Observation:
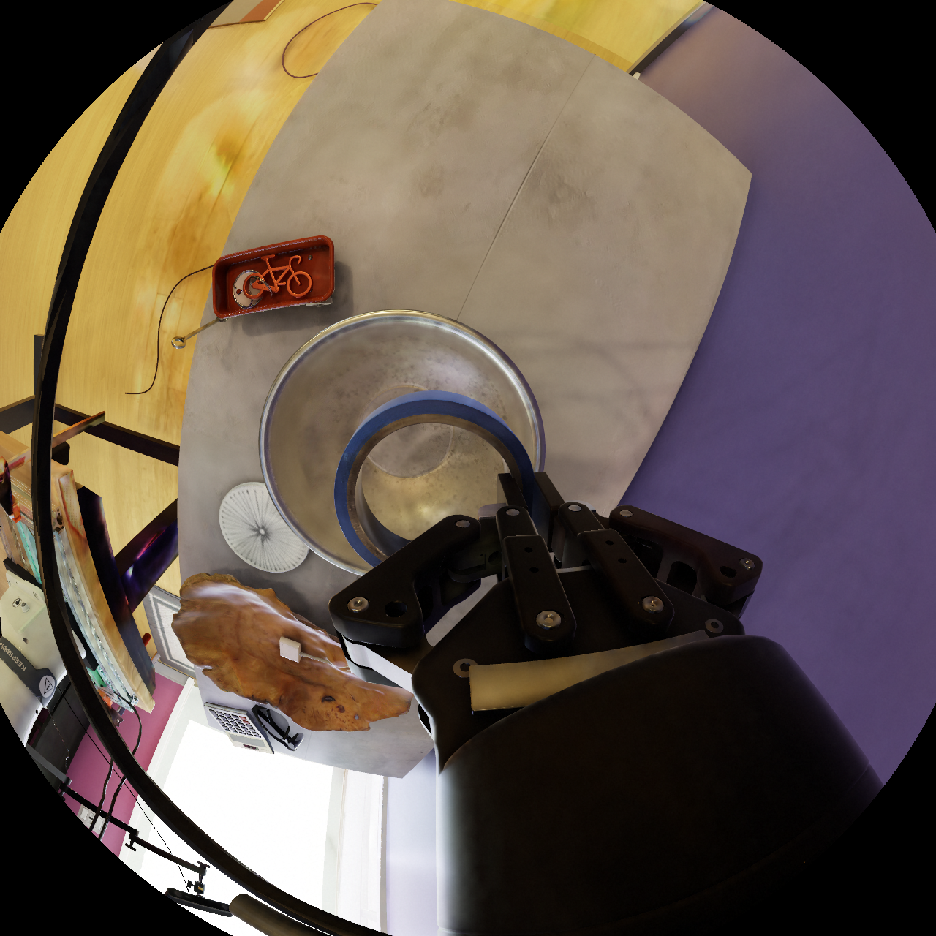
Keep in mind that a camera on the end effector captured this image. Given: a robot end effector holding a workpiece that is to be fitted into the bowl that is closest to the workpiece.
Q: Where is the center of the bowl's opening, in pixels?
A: [397, 464]
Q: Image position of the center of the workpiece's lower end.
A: [433, 482]
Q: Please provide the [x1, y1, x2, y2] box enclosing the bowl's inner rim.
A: [265, 318, 537, 576]
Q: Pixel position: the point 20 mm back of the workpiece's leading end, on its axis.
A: [433, 500]
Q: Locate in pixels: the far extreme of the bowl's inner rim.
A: [389, 576]
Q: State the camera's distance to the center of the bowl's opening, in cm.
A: 23.7 cm
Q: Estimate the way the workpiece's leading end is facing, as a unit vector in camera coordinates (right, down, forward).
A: [-0.10, -0.37, 0.93]
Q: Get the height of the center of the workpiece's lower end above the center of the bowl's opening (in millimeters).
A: 52 mm
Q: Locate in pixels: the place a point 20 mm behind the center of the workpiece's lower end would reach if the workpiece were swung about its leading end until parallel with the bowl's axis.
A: [433, 500]
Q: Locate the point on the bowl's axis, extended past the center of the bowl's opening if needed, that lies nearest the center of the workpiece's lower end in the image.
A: [389, 501]
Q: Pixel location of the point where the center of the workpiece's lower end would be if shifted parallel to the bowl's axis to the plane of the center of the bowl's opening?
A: [432, 449]
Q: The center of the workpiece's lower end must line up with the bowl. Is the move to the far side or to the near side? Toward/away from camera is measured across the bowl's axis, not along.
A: Far side
